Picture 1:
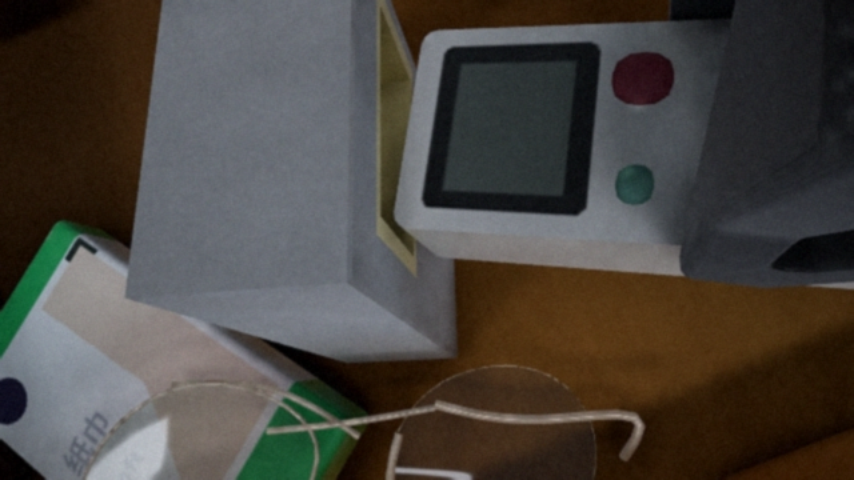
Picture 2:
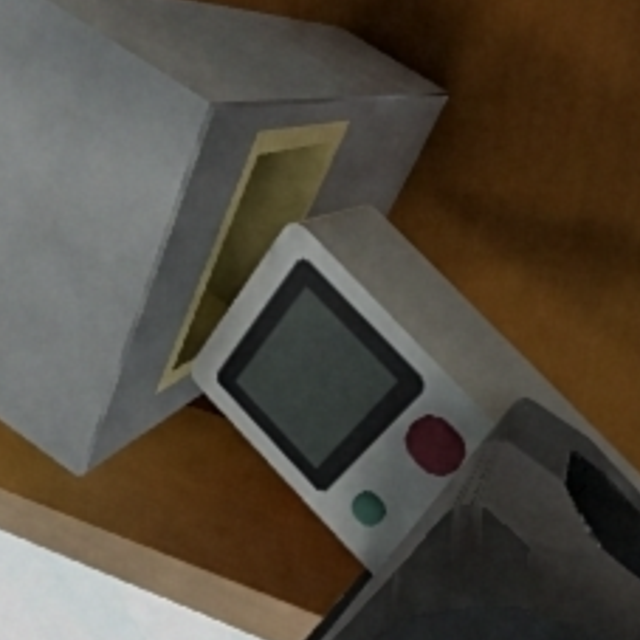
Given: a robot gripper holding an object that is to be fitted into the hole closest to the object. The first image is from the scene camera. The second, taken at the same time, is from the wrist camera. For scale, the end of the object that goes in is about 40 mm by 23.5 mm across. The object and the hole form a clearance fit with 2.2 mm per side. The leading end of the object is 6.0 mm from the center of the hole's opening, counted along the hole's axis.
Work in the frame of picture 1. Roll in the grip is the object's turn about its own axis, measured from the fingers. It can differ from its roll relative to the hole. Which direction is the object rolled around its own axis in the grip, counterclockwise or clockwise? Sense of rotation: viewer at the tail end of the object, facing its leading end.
Counterclockwise
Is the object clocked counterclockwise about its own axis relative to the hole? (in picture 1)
Yes
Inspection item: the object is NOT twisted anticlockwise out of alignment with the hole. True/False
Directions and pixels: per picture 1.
False
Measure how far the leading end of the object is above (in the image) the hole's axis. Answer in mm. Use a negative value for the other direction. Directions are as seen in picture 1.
-3
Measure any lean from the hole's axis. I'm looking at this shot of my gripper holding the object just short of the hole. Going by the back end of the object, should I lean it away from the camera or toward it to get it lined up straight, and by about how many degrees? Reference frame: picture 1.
Away from the camera, 10°
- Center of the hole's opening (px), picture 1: (397, 137)
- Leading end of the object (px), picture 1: (426, 149)
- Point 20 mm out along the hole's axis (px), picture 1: (493, 127)
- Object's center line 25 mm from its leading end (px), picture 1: (549, 152)
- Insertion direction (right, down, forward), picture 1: [-0.98, 0.08, 0.17]
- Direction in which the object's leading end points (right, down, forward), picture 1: [-0.94, -0.07, 0.32]
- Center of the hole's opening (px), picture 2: (255, 253)
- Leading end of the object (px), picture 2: (276, 284)
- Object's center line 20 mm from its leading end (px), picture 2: (349, 361)
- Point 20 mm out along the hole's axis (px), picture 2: (344, 312)
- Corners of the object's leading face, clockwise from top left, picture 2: (291, 217), (364, 199), (265, 333), (187, 370)
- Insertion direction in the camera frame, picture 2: [-0.83, -0.54, 0.11]
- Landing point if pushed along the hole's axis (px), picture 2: (250, 267)
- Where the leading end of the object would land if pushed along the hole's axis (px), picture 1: (398, 152)
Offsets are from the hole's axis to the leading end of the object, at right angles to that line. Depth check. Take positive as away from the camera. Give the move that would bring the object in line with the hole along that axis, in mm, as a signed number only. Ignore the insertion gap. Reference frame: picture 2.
-2
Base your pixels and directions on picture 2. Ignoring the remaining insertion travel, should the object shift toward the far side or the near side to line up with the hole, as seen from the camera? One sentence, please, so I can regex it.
It should shift toward the near side.
